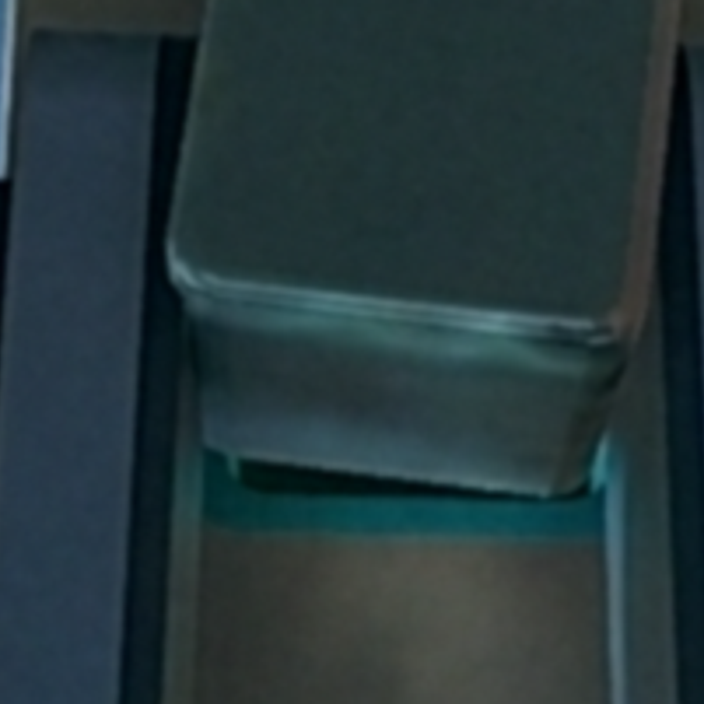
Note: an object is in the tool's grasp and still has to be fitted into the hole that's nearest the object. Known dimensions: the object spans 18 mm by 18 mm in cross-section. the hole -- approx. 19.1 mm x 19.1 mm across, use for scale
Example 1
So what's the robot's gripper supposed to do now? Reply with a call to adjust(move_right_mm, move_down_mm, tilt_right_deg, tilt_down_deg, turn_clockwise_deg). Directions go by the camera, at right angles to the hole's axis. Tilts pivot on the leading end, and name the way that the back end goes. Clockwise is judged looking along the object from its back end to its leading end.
adjust(0.7, -2.2, -1, 7, -6)
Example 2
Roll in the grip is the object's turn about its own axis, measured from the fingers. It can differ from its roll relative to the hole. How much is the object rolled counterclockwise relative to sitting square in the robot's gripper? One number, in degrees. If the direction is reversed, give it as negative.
-7
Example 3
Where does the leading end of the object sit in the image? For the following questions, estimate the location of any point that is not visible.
[413, 290]
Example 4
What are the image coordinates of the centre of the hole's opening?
[423, 308]
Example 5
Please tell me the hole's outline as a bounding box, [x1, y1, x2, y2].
[223, 119, 614, 502]
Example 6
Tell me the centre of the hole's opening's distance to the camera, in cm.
14.6 cm
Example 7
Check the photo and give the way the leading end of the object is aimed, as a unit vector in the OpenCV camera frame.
[-0.09, 0.35, 0.93]
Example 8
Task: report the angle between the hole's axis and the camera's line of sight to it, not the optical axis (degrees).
12
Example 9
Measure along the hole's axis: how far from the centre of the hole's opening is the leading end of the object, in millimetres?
Hard to tell when looking along the axis: roughly 2 to 17 mm. A side view would settle it.
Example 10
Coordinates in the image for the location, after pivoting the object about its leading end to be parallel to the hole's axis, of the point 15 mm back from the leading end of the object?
[419, 212]
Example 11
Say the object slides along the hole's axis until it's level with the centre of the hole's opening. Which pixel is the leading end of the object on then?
[408, 351]
